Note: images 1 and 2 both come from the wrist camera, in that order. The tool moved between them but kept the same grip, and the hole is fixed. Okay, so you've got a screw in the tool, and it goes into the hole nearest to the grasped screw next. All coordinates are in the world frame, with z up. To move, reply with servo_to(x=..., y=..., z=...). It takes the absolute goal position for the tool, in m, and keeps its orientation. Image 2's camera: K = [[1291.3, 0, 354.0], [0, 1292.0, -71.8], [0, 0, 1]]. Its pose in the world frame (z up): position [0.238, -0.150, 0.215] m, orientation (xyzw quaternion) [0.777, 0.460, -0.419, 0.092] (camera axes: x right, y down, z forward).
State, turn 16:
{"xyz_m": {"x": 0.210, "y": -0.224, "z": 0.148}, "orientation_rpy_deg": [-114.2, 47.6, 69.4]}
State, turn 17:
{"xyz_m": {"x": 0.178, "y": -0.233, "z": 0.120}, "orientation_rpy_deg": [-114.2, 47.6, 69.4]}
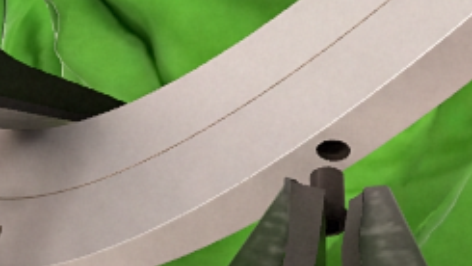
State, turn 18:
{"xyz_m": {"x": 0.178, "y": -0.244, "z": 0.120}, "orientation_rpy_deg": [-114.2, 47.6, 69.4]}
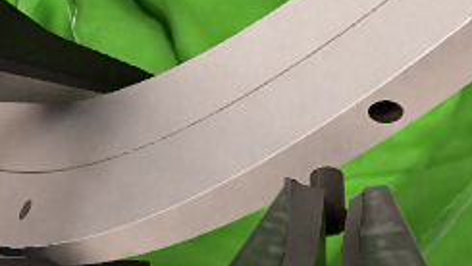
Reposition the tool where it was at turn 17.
servo_to(x=0.178, y=-0.233, z=0.120)

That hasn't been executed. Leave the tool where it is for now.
servo_to(x=0.178, y=-0.244, z=0.120)
